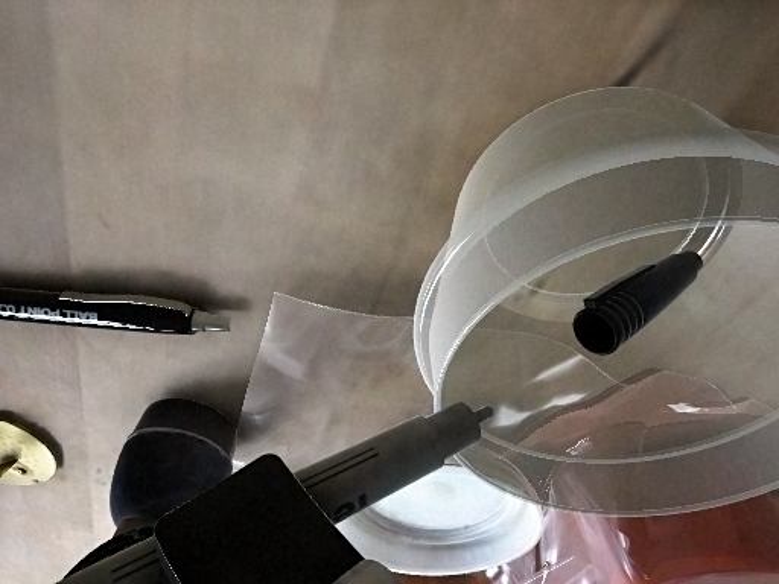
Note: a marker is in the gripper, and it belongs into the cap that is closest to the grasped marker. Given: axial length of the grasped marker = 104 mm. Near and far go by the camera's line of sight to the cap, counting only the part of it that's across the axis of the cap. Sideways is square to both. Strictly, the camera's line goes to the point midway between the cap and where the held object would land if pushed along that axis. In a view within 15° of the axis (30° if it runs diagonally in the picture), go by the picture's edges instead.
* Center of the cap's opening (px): (594, 332)
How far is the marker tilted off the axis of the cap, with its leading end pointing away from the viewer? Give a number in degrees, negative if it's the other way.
-3
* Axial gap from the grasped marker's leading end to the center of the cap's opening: 35.7 mm
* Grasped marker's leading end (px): (492, 409)
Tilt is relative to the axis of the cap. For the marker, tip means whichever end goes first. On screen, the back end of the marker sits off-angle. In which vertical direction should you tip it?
Down
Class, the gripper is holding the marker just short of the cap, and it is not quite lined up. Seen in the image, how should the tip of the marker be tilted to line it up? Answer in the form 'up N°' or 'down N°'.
up 8°
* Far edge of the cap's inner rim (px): (580, 342)
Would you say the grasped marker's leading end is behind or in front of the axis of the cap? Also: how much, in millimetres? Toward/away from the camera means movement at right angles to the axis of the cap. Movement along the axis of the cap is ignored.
3.3 mm behind
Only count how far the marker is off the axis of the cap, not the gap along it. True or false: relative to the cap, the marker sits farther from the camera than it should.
True
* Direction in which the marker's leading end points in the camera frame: [0.84, -0.28, 0.46]
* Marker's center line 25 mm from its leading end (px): (393, 458)
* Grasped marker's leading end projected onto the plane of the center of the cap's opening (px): (586, 340)
